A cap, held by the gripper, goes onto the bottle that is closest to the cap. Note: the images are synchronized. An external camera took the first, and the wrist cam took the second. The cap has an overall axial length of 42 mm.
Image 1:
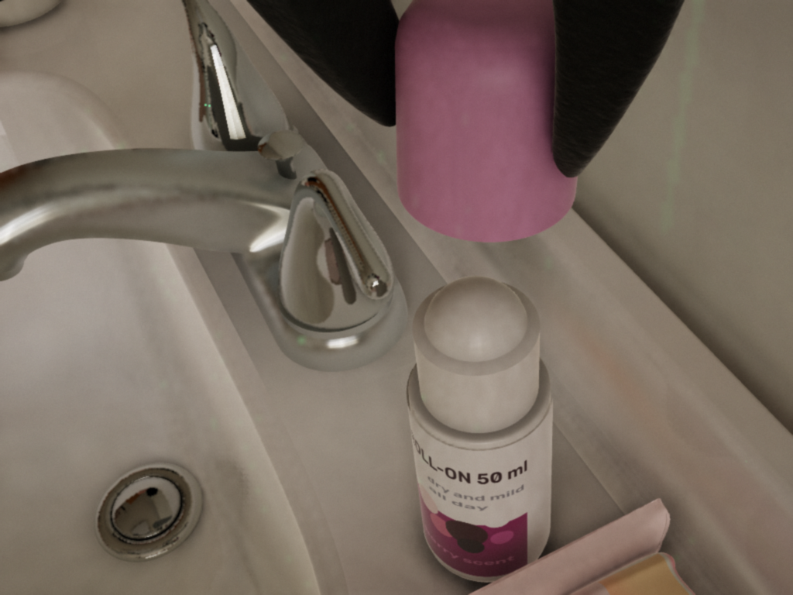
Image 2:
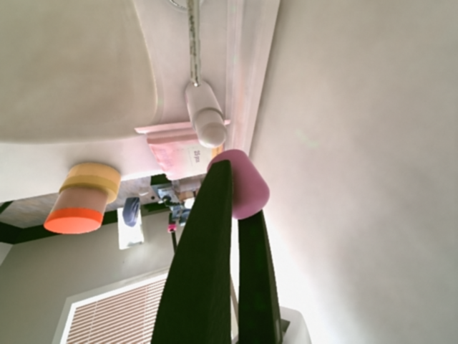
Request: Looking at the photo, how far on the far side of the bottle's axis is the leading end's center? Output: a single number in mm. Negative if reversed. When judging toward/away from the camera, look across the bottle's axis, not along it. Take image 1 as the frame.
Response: +1
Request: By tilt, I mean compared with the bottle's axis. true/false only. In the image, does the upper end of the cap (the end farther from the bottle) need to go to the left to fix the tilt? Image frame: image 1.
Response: true
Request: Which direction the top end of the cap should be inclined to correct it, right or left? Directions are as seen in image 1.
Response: It should be inclined to the left.
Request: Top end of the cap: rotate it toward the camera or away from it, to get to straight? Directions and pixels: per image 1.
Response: Toward
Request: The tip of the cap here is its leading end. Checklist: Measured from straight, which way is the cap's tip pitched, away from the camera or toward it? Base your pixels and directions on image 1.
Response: The tip is pitched 5° toward the camera.
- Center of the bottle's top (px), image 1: [474, 293]
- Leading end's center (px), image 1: [485, 186]
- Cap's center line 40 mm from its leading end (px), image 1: [494, 5]
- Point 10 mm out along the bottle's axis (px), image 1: [472, 262]
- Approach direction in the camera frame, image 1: [0.09, 0.67, 0.74]
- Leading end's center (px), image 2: [228, 166]
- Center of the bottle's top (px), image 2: [215, 143]
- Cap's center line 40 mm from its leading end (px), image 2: [250, 208]
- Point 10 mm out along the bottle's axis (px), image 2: [217, 149]
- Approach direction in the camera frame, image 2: [-0.27, -0.75, 0.60]
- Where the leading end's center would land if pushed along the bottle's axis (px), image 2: [219, 143]
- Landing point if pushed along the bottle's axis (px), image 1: [489, 288]
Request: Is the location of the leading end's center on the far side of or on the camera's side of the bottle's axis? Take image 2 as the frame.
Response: Far side
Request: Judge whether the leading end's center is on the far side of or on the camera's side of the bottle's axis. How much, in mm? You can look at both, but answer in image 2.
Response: Far side, 2 mm
